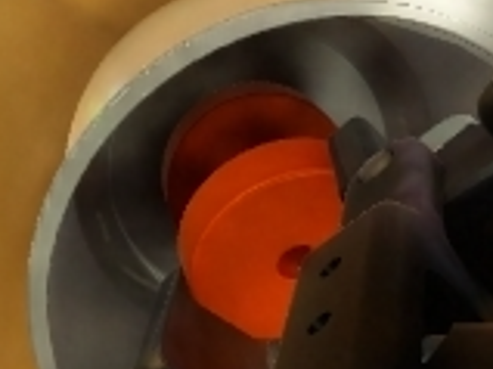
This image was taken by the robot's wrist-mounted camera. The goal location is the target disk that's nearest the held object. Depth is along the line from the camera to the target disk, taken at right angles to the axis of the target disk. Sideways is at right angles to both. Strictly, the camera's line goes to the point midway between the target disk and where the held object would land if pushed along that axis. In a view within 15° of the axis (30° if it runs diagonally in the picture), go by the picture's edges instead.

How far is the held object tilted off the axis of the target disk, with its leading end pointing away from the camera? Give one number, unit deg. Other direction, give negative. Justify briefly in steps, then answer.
Leading end at [280, 225]
10 mm back along its center line: [298, 262]
If it were straight, that would be at [293, 249]
The difference has a component of 14.5 px farther from the camera
At about 5.29 px/mm, that's 14.5 / 5.29 = 2.7 mm
Its tail end leans asin(2.7 / 10) = 16° that way, so its leading end points closer to the camera
Answer: -16
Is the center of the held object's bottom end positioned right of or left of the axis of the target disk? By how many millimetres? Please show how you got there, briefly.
Leading end at [280, 225], target disk at [262, 187]
Gap along the axis ≈ 18.2 mm
Pushed straight on, it lands at [258, 188]
Its miss has a component of 3.8 px left
Scale that way ≈ 5.18 px/mm
Offset = 3.8 / 5.18 = 0.7 mm
Answer: left, 0.7 mm
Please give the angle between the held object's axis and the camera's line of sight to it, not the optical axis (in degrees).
43°
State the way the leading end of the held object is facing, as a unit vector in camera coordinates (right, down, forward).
[-0.28, -0.62, 0.73]
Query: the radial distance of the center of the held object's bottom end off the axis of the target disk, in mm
0.7 mm
